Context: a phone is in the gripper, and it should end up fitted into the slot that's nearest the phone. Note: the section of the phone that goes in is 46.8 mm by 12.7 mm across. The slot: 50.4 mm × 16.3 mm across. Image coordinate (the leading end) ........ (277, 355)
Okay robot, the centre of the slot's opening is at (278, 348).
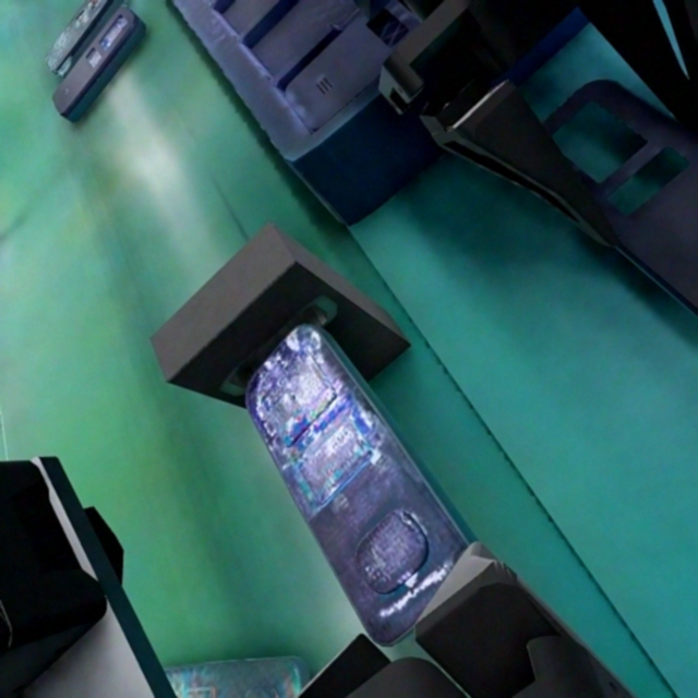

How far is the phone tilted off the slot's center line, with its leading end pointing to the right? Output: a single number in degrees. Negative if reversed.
-3
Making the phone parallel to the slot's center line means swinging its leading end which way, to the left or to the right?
right
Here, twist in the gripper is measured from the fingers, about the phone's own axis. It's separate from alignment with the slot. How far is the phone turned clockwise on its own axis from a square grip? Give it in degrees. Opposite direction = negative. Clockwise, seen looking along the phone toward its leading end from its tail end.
-6
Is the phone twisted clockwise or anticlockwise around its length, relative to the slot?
anticlockwise
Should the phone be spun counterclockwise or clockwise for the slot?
Clockwise
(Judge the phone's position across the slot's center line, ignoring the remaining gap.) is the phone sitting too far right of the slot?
no
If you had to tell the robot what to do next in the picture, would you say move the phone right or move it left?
I'd say move it right.
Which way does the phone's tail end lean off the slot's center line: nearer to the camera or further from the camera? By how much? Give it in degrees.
nearer, 1°
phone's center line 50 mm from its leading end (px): (334, 447)
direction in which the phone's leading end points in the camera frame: [-0.49, -0.67, 0.56]
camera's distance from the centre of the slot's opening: 24.5 cm
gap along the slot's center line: 2.7 mm
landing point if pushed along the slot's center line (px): (275, 350)
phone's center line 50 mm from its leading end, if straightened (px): (329, 452)
